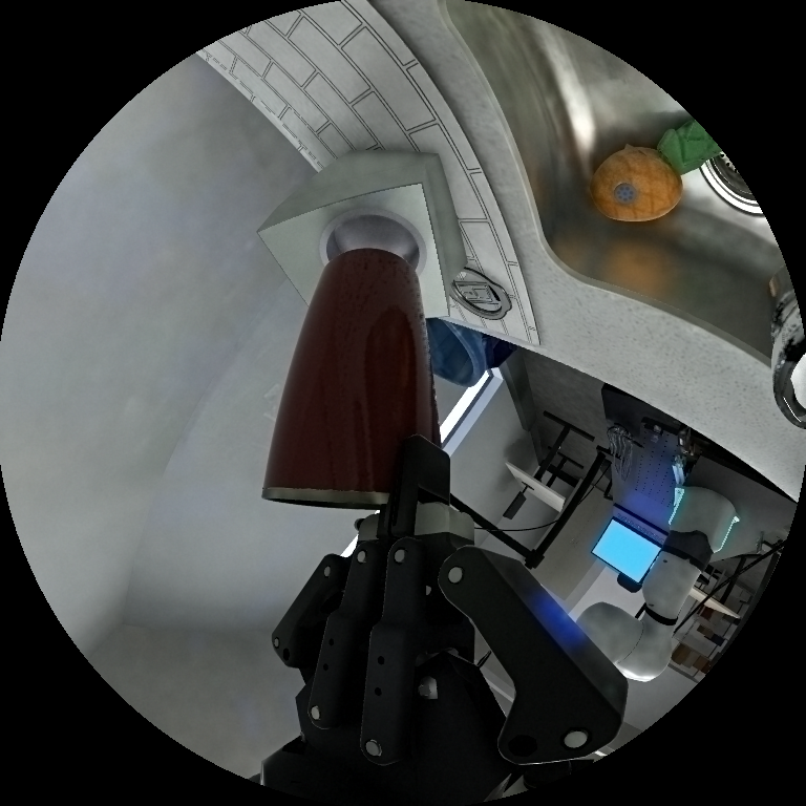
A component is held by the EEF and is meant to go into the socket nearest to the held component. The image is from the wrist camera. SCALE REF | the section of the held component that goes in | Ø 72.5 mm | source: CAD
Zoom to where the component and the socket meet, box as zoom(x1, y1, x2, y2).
zoom(140, 130, 600, 590)
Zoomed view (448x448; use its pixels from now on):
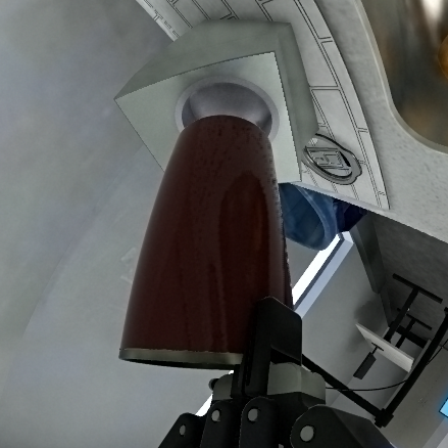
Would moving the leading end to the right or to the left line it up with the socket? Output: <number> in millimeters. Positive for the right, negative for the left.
-4
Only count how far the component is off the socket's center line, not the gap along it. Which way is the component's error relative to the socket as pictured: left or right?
Right
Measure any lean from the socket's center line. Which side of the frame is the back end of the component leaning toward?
Right
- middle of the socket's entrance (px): [226, 121]
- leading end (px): [223, 152]
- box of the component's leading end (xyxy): [176, 113, 271, 182]
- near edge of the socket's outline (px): [236, 83]
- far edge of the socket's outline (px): [217, 153]
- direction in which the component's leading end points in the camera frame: [0.00, -0.92, 0.40]
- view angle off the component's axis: 43.1 degrees
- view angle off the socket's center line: 36.2 degrees
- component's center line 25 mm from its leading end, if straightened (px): [217, 177]
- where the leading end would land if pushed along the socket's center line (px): [230, 123]
